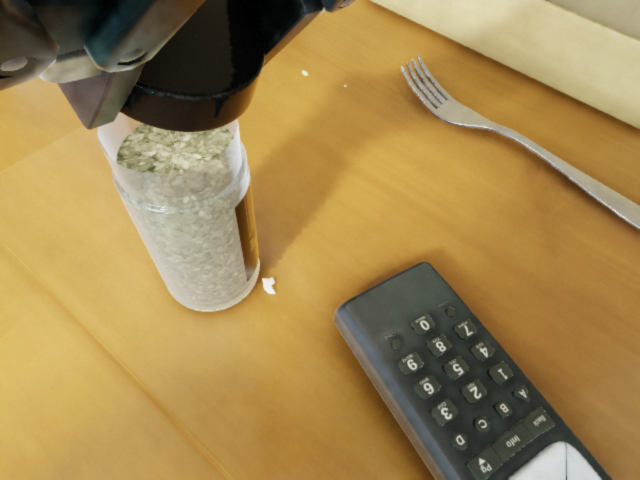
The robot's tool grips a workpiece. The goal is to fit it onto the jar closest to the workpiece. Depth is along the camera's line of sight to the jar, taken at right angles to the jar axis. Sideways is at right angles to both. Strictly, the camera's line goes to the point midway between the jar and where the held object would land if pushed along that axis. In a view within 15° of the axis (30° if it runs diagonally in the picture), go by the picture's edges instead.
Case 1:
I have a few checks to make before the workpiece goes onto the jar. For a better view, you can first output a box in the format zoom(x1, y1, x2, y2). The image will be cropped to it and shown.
zoom(0, 0, 270, 270)
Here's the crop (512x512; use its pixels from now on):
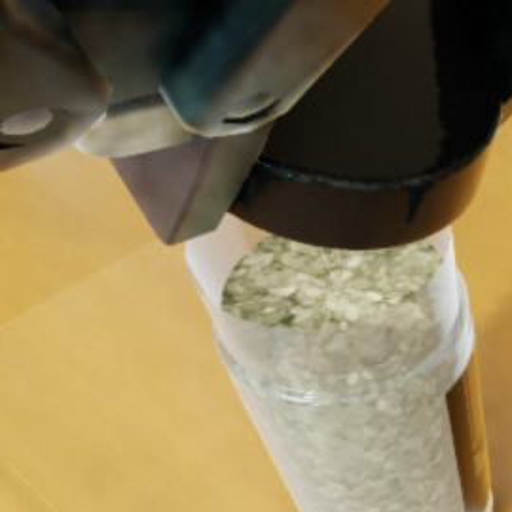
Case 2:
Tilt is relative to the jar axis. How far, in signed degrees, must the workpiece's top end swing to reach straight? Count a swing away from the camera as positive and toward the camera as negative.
+12.4°
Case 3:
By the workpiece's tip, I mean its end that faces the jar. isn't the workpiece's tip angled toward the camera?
no
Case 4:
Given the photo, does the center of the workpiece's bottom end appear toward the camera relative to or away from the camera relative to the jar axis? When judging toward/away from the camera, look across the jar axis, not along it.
Away
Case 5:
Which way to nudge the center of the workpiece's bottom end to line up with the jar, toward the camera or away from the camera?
Toward
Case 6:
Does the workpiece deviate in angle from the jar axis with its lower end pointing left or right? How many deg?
13.8° left
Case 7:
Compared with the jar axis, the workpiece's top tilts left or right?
Right
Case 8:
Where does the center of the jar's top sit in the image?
(338,289)
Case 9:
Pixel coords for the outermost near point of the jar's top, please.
(359,372)
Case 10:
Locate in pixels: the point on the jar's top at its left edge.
(220,313)
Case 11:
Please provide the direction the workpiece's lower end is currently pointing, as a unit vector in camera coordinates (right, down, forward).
[-0.35, 0.42, 0.83]
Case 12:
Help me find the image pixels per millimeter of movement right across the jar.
6.3
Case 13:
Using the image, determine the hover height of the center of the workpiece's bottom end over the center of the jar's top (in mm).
25.6
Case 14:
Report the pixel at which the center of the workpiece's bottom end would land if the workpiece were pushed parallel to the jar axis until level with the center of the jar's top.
(364,258)
